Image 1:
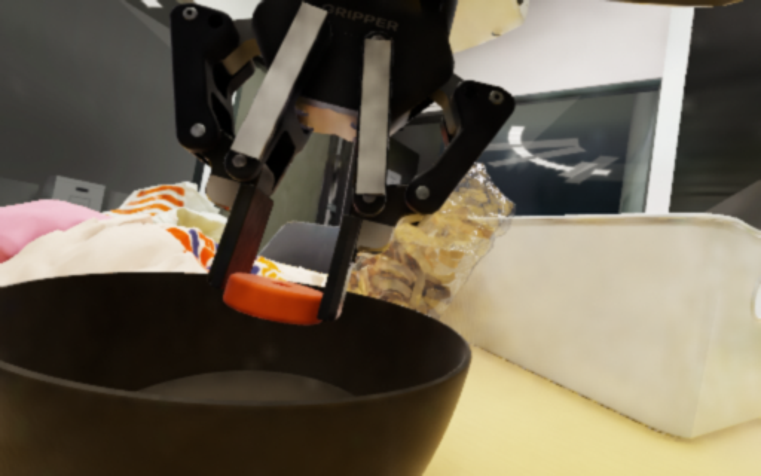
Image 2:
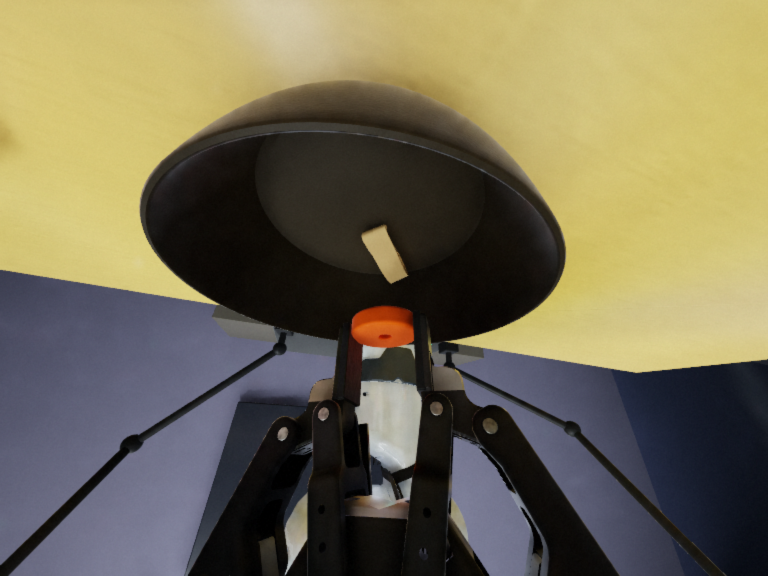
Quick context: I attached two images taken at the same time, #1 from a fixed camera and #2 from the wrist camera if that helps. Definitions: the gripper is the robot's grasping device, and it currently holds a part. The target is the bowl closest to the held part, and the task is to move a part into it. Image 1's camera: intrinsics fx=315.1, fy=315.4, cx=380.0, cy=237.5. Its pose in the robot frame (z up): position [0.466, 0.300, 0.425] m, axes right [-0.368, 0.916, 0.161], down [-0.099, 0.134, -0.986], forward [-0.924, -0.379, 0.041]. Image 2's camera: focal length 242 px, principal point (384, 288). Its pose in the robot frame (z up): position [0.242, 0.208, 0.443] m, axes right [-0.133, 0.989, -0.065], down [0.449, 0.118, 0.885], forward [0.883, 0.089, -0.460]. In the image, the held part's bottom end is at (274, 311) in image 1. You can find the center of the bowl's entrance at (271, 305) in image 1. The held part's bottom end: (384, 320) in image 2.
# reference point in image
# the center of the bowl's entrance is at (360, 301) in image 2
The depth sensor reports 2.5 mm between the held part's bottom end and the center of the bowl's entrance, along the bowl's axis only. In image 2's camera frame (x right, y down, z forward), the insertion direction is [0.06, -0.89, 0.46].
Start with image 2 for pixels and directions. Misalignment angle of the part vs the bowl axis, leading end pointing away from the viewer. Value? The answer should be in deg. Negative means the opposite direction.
6
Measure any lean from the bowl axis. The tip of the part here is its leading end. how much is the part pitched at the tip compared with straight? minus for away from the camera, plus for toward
-6°
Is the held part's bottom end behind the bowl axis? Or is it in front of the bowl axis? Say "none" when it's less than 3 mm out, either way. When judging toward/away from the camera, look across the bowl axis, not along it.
behind
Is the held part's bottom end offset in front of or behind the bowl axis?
behind
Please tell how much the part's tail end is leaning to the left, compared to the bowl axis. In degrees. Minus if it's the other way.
-4
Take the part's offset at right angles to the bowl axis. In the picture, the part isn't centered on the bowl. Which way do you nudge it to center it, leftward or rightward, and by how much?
Leftward, 14 mm
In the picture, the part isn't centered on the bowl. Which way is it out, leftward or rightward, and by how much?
Rightward, 14 mm
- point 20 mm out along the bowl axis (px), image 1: (279, 259)
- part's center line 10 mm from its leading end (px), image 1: (282, 284)
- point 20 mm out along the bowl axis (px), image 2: (356, 341)
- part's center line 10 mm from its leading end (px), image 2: (385, 337)
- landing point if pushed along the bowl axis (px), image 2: (385, 315)
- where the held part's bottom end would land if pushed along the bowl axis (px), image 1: (272, 317)
